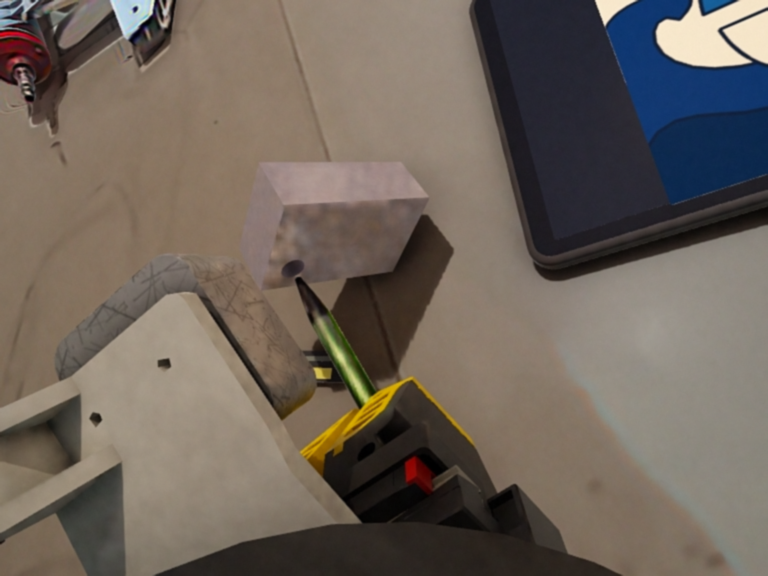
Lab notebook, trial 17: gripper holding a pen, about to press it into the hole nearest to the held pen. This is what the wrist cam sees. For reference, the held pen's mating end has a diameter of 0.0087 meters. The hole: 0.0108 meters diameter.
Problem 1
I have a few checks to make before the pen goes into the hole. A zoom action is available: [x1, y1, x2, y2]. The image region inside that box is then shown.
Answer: [250, 240, 360, 350]
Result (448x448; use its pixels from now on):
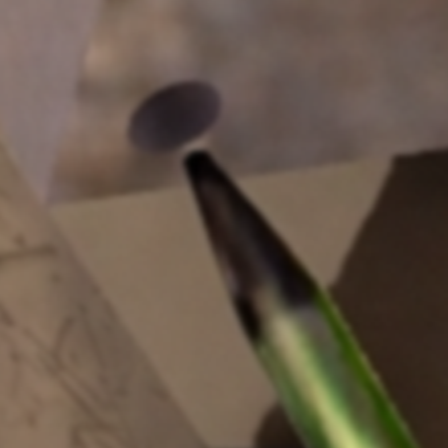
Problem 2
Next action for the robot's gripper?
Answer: Swing the pen's tail end 12.1° toward the viewer, pivoting on its leading end. Then push it straight in.
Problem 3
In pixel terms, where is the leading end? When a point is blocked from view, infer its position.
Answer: [190, 150]
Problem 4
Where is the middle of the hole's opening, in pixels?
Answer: [174, 117]
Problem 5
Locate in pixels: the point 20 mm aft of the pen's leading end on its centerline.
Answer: [279, 303]
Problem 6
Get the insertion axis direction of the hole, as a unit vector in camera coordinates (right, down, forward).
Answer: [-0.47, -0.72, 0.51]
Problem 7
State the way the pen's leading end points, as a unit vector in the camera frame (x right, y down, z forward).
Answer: [-0.51, -0.80, 0.31]
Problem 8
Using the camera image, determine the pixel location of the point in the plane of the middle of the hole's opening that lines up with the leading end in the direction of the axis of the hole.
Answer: [173, 119]
